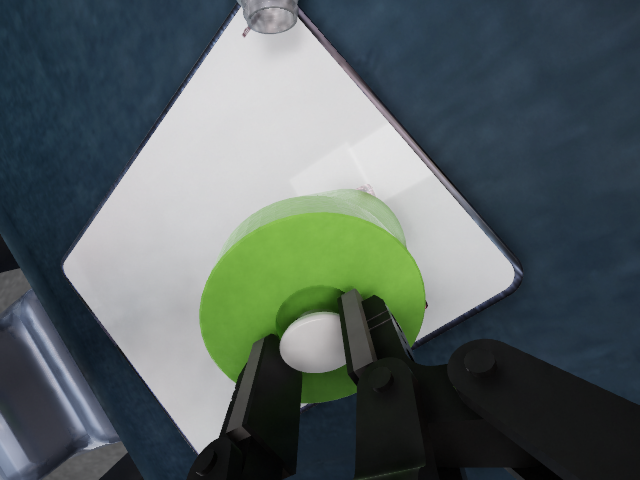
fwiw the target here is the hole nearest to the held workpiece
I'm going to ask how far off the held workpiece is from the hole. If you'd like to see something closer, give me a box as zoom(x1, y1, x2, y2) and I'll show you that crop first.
zoom(200, 220, 350, 370)
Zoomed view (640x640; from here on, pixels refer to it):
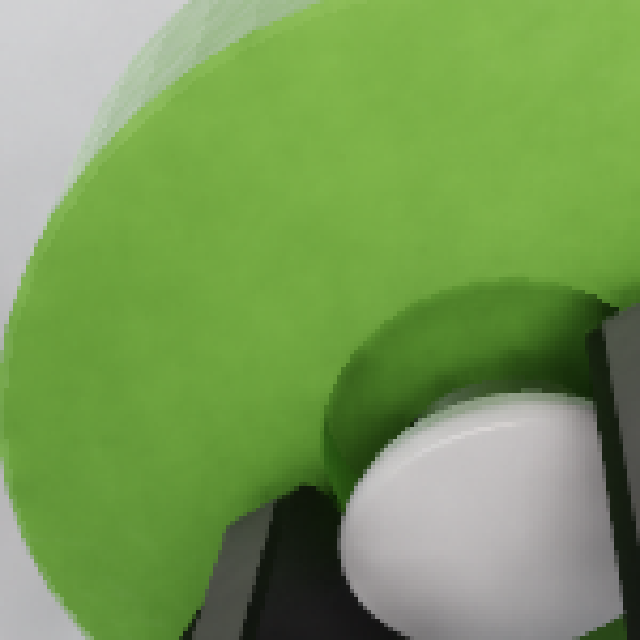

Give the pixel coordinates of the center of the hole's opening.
(501, 434)

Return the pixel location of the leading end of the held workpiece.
(503, 459)

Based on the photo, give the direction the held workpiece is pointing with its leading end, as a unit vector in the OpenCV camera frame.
[-0.13, -0.51, 0.85]

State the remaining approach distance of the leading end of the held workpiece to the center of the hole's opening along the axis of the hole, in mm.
3.7 mm

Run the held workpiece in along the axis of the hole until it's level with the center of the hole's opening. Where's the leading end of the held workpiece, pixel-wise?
(498, 433)

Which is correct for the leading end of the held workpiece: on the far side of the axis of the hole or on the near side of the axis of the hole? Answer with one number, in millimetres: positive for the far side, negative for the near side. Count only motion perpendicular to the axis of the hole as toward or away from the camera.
-0.1

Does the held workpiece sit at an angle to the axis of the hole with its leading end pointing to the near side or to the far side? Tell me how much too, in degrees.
9.3° to the near side

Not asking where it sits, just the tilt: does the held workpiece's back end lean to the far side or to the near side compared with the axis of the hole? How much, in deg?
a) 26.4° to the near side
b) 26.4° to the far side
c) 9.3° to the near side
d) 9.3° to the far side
d

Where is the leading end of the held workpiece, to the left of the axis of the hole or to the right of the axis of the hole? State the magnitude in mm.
0.2 mm left
